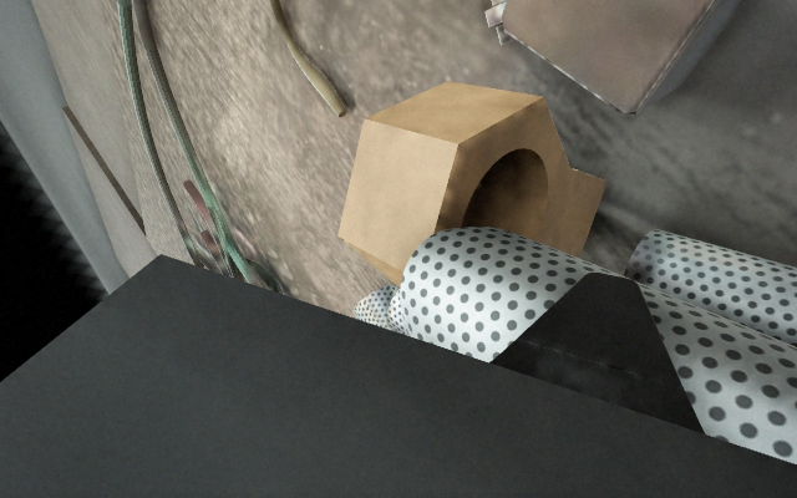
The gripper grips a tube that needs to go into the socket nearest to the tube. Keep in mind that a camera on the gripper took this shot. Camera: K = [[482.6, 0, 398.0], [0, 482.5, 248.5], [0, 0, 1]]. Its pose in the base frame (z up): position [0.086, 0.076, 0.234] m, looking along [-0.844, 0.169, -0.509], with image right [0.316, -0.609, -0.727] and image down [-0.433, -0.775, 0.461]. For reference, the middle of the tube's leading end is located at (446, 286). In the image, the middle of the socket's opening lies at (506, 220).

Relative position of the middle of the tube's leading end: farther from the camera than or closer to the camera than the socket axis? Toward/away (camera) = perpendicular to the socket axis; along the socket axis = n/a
Closer
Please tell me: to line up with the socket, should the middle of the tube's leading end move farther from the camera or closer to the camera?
Farther
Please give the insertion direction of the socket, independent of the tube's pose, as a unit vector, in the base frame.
[-0.61, 0.79, 0.00]
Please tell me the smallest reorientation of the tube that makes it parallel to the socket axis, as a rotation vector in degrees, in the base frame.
[1, 0, 1]
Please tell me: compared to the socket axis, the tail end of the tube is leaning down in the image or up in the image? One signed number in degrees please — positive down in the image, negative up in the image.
1
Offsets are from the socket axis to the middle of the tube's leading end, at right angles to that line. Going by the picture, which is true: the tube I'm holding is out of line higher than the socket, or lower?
lower
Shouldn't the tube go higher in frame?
Yes
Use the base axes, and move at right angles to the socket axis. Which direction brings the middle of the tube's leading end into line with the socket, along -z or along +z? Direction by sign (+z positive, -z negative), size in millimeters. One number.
-36.9
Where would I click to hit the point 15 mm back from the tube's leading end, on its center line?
(481, 306)
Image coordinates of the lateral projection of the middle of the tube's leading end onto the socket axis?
(513, 223)
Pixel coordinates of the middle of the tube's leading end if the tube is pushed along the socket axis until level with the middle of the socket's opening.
(439, 283)
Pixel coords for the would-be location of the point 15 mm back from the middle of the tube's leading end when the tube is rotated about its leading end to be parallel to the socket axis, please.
(481, 306)
